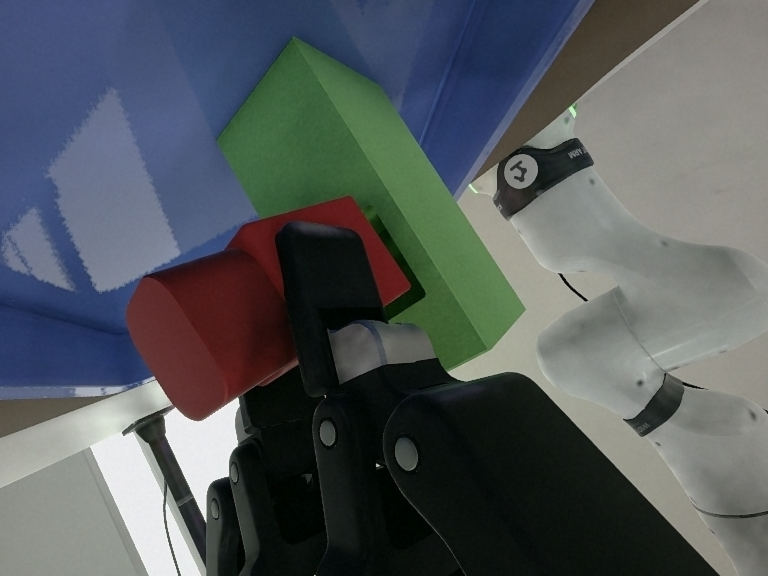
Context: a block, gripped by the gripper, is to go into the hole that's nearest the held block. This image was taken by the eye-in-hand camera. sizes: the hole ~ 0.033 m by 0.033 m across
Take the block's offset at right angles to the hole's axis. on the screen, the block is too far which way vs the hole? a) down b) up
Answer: b
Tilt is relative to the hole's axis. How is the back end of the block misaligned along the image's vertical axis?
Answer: Tilted down
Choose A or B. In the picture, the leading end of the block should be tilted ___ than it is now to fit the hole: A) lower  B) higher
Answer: A
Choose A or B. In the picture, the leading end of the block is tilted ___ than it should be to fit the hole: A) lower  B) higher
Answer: B
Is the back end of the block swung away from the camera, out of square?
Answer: Yes
